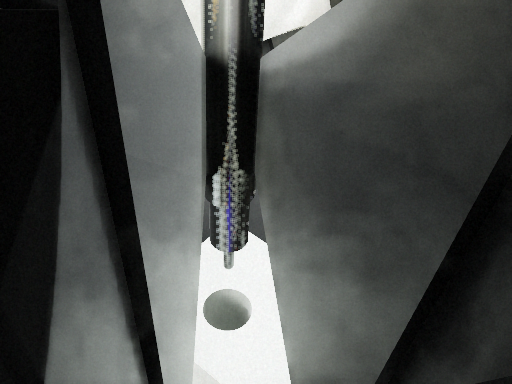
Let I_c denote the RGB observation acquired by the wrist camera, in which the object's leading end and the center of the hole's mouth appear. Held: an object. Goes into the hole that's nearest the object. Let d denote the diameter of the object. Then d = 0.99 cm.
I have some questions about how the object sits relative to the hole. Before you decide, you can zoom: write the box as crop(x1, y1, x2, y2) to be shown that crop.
crop(50, 74, 360, 384)
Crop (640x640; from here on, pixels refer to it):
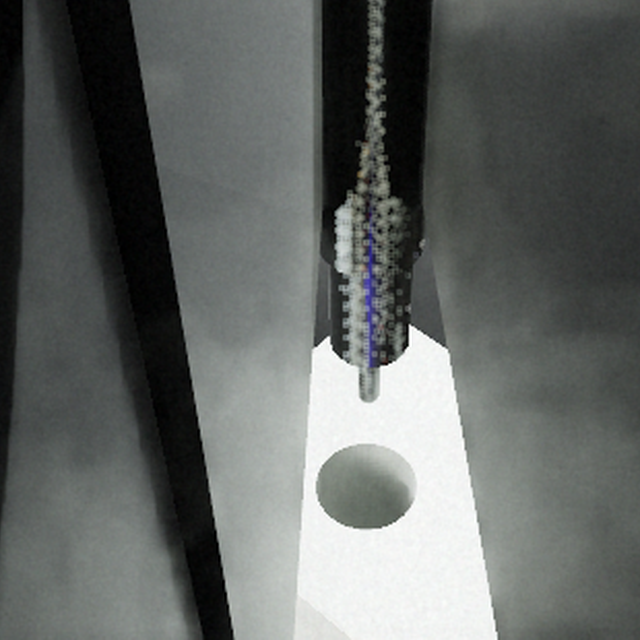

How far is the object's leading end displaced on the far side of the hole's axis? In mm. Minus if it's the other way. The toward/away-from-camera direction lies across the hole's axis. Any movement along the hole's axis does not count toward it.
-5.3

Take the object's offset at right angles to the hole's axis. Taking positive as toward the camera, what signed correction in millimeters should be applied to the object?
-5.3 mm

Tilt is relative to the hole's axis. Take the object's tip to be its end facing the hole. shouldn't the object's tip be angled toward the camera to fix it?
no
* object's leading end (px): [368, 399]
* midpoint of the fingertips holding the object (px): [362, 29]
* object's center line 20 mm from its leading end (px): [371, 259]
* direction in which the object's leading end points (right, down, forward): [-0.05, 0.75, 0.66]
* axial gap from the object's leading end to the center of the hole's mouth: 24.2 mm
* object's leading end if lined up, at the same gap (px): [370, 360]
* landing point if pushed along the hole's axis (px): [364, 523]
